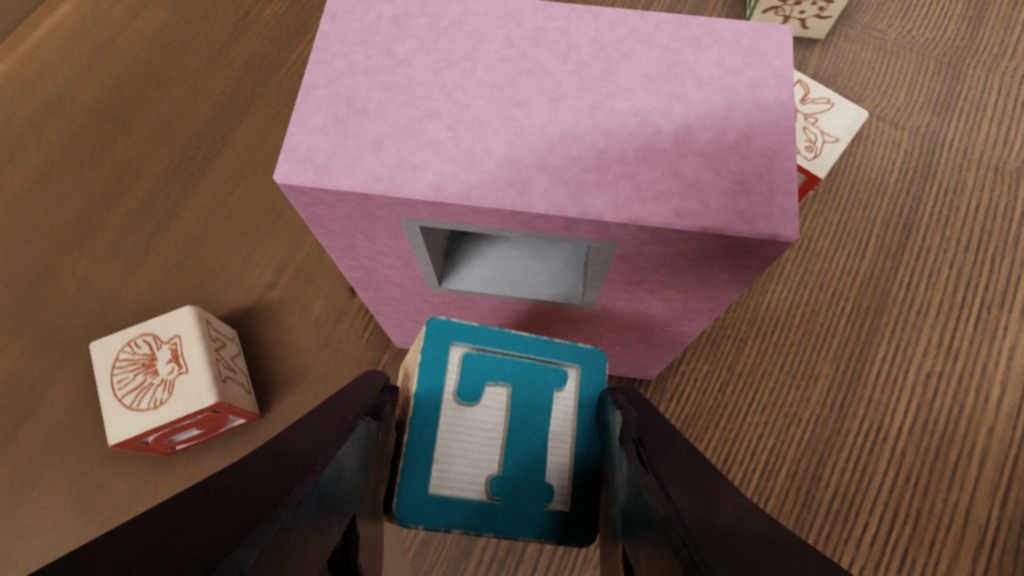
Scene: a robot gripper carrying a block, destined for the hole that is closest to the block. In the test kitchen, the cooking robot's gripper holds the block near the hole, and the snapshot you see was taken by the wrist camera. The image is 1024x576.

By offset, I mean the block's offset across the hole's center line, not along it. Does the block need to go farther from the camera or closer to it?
Farther from the camera, by 3.9 mm.
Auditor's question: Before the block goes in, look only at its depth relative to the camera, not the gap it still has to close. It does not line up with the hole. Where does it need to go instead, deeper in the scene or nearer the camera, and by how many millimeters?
Deeper in the scene, 3.9 mm
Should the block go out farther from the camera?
Yes
